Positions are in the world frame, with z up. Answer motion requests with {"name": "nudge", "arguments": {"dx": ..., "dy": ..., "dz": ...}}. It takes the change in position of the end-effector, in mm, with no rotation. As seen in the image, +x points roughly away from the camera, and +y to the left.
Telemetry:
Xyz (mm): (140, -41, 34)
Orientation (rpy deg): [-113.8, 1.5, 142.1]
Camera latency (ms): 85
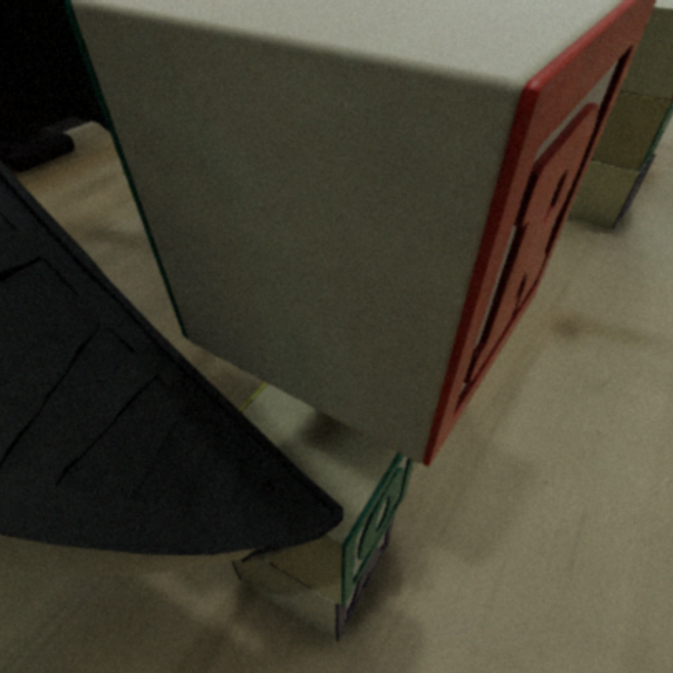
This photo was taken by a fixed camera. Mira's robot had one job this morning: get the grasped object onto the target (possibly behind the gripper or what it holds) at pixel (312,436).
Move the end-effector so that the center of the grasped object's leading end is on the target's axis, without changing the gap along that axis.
{"name": "nudge", "arguments": {"dx": 6, "dy": 7, "dz": 0}}
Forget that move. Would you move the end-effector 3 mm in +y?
{"name": "nudge", "arguments": {"dx": 0, "dy": 3, "dz": 0}}
